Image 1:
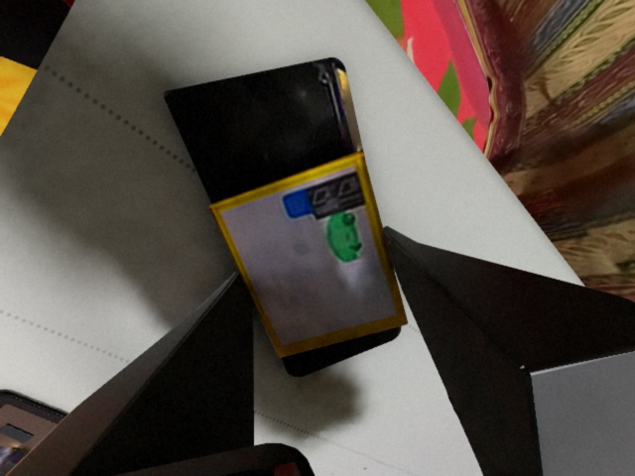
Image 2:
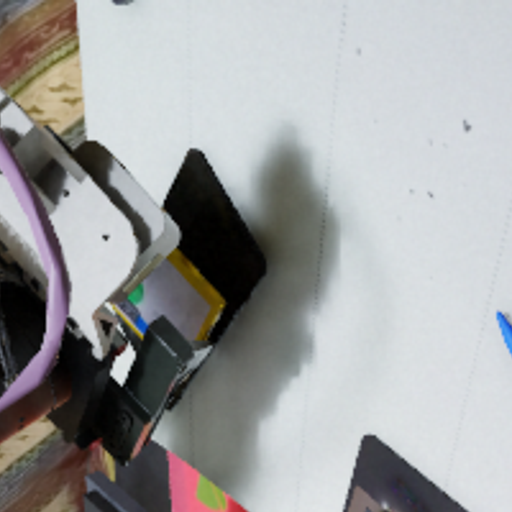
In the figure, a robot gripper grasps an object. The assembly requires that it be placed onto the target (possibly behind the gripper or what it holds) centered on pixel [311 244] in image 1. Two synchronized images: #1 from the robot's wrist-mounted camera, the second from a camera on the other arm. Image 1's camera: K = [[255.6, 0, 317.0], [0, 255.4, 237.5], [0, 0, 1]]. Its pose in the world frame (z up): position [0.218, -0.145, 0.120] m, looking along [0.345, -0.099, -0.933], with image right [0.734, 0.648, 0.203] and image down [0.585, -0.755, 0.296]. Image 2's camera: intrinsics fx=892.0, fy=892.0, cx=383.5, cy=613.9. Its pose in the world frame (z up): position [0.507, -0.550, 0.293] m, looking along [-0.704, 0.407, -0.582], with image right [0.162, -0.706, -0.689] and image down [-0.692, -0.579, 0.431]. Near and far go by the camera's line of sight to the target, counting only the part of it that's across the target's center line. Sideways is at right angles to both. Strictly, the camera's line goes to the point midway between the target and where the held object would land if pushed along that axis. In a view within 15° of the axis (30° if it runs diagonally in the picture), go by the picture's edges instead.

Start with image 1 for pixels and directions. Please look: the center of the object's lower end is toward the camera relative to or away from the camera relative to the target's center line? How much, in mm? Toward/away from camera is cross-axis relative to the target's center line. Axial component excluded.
away, 5 mm
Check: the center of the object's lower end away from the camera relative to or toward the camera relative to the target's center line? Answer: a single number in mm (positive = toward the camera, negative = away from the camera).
-5
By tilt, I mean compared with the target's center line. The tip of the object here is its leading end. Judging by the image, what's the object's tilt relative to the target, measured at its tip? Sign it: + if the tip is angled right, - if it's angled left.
12.3°
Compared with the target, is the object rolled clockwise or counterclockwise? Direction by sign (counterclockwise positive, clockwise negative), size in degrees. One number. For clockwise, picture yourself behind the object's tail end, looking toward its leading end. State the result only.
+2.1
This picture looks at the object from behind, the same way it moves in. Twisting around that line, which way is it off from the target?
Counterclockwise.
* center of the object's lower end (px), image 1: (315, 265)
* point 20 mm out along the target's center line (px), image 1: (320, 259)
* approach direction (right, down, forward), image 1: [-0.20, -0.30, 0.93]
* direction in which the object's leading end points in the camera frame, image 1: [0.03, -0.31, 0.95]
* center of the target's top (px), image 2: (178, 294)
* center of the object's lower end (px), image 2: (164, 297)
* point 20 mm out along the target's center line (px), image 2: (148, 302)
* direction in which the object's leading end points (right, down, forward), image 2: [0.59, -0.63, 0.51]
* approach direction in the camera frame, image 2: [0.69, -0.43, 0.58]
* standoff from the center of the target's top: 13 mm
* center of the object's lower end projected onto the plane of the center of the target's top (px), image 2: (183, 292)
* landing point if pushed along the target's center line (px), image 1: (310, 254)
